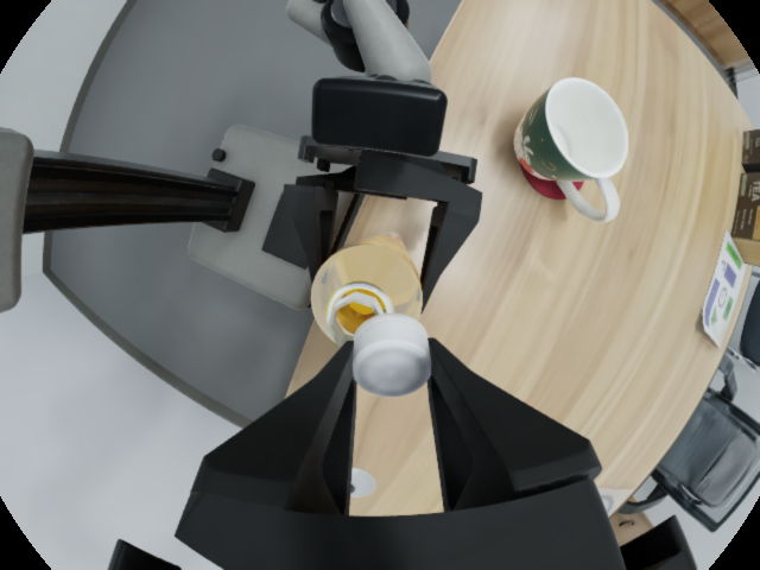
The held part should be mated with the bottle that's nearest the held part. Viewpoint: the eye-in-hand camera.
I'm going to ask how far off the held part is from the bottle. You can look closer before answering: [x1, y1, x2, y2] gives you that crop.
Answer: [270, 230, 500, 460]
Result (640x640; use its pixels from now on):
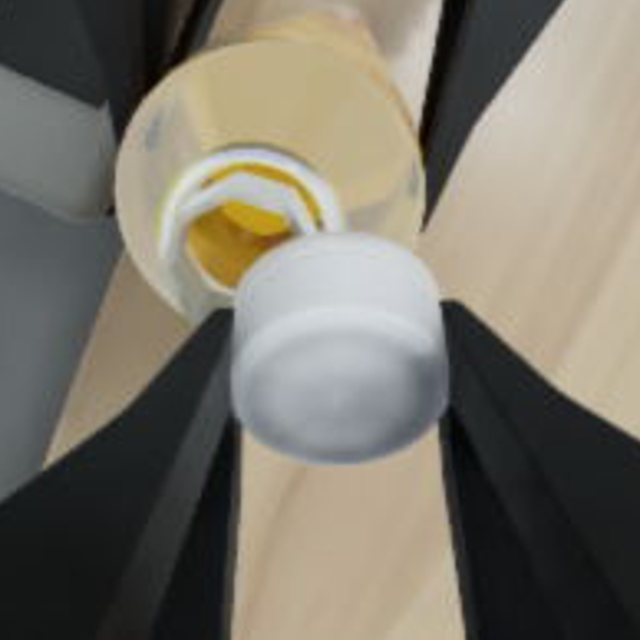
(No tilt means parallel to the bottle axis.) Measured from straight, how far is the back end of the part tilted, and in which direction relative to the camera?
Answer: 17°, away from the camera
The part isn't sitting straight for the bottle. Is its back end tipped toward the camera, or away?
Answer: Away
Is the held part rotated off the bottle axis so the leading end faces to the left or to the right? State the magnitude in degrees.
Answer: left, 6°
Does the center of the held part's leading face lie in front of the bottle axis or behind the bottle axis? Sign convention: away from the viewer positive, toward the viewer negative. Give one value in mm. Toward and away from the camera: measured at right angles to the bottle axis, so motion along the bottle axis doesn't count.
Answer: 2.0
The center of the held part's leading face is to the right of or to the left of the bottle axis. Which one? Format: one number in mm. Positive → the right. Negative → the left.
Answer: 15.5
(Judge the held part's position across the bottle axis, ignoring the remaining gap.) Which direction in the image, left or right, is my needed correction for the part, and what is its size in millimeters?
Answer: Left, 15.5 mm
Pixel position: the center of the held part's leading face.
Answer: [337, 318]
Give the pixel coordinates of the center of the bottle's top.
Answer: [239, 267]
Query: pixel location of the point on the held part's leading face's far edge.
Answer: [315, 392]
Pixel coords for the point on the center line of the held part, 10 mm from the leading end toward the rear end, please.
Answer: [339, 367]
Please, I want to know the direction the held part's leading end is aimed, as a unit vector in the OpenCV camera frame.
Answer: [0.00, -0.48, 0.88]
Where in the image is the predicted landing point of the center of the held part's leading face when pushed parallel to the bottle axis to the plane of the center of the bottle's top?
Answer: [338, 300]
